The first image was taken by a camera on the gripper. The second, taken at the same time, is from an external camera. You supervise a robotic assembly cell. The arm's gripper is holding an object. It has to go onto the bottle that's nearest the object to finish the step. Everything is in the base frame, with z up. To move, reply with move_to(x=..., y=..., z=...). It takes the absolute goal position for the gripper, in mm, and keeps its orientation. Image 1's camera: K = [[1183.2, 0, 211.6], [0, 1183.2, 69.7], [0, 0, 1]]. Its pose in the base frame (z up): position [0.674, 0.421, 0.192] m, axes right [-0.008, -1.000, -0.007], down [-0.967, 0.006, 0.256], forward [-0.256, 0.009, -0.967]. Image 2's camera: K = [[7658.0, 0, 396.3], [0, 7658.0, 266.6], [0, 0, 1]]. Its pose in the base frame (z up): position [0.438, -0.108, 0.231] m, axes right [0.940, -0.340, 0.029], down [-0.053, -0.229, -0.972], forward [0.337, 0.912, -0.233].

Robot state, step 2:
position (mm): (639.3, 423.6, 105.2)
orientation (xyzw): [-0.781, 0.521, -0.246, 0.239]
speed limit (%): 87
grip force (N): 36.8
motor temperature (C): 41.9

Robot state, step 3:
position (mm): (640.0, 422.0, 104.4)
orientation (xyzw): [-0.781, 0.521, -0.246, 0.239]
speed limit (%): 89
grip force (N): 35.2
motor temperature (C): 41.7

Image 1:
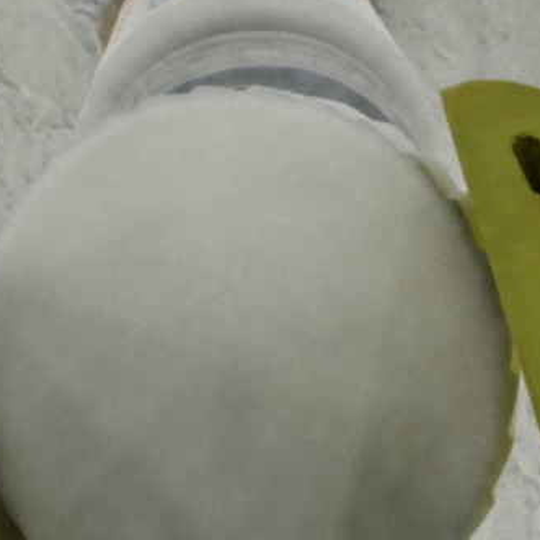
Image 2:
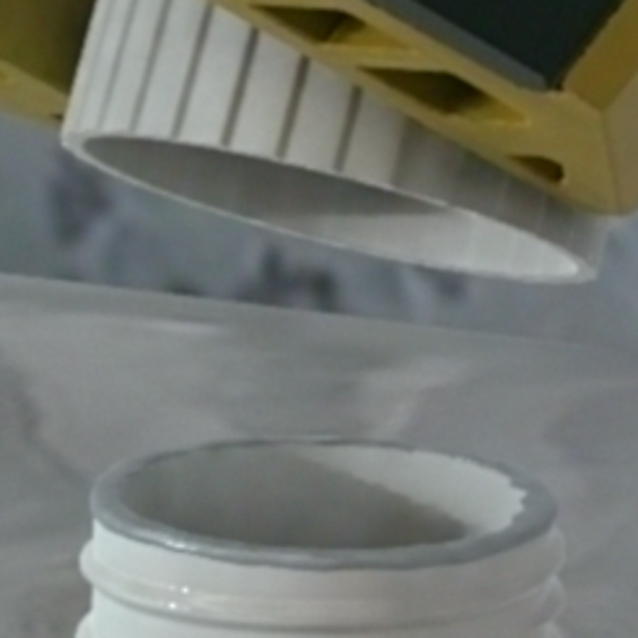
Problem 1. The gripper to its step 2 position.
move_to(x=639.3, y=423.6, z=105.2)
